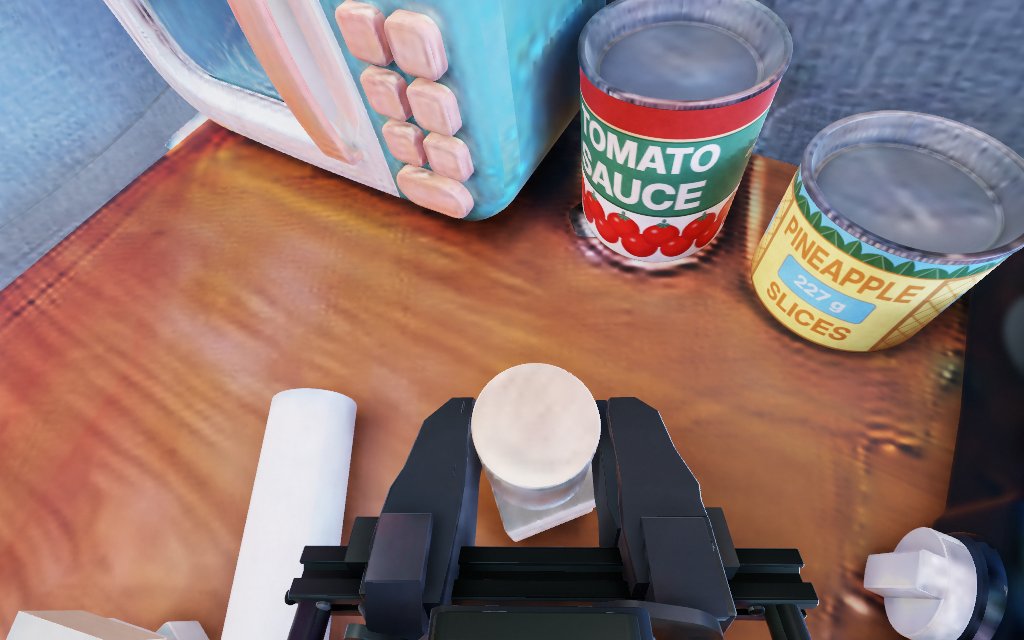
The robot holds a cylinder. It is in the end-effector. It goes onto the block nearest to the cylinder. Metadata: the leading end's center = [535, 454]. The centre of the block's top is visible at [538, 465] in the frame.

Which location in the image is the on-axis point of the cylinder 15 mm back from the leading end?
[535, 439]
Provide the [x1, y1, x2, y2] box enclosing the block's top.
[475, 403, 608, 534]
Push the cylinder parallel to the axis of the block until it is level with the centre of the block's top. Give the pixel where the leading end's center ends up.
[538, 464]
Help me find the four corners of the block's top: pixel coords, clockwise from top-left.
[475, 438], [568, 403], [608, 494], [506, 534]
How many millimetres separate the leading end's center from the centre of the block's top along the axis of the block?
Can't tell exactly when looking along the axis: about 7 to 24 mm. A side view would settle it.
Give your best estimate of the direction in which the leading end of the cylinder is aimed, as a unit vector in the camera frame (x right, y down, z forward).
[0.04, 0.50, 0.87]
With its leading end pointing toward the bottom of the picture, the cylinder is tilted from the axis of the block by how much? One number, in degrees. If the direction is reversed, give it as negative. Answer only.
0
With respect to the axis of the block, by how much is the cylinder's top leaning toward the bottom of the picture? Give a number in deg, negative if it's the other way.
0
